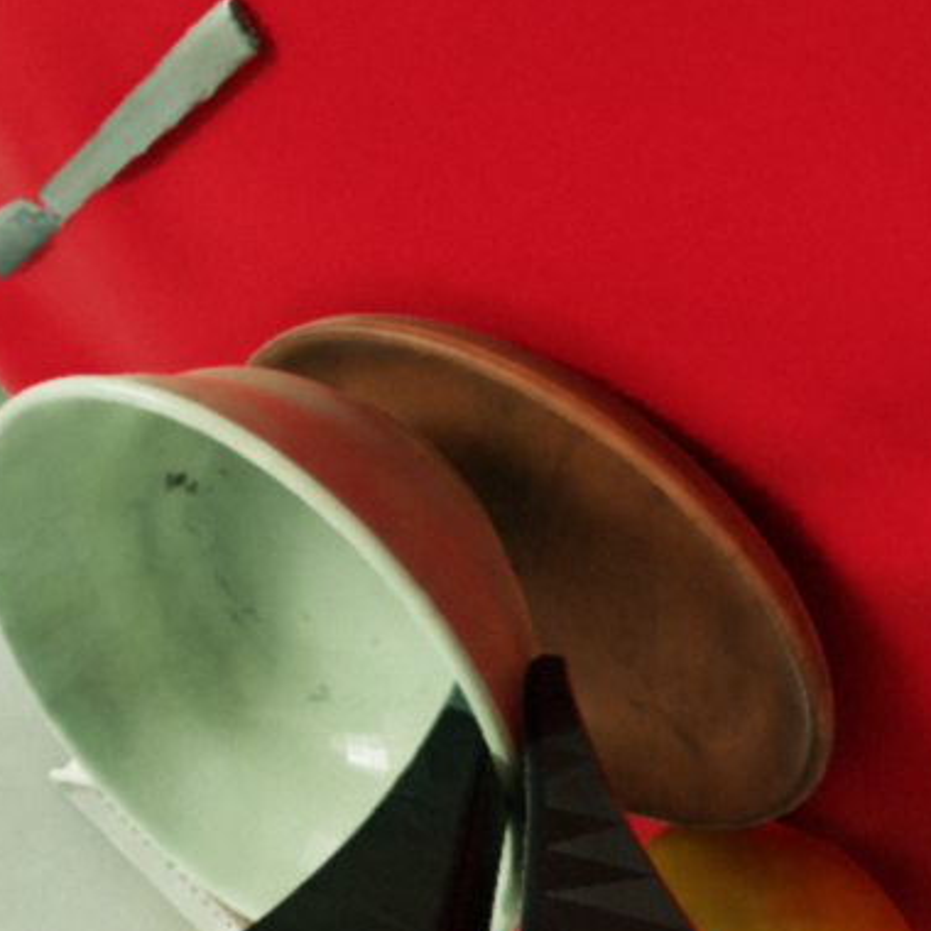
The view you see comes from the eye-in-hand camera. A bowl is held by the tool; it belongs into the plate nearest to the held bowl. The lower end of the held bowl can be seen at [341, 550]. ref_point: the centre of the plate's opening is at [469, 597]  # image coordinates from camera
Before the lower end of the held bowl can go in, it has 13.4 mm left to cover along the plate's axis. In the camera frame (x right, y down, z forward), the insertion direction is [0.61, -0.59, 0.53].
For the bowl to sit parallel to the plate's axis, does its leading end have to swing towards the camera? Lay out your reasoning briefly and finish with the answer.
If it were straight, the bowl would be seen about 66° from end-on
It's seen about 50° from end-on
Its rear end leans 66 - 50 = 16° towards the camera, so its leading end points away from the camera
Final answer: Yes
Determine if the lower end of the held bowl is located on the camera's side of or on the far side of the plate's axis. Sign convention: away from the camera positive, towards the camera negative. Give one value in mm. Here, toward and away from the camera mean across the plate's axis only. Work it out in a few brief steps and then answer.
Leading end at [341, 550], plate at [469, 597]
Gap along the axis ≈ 13.4 mm
Pushed straight in, it lands at [376, 510]
Its miss has a component of 8.1 px towards the camera
Scale that way ≈ 1.99 px/mm
Offset = 8.1 / 1.99 = 4.1 mm
Final answer: -4.1
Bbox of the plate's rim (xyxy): [237, 342, 805, 819]
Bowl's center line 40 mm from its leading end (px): [229, 665]
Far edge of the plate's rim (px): [390, 674]
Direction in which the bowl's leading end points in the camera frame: [0.54, -0.41, 0.73]
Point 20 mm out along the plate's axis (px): [421, 663]
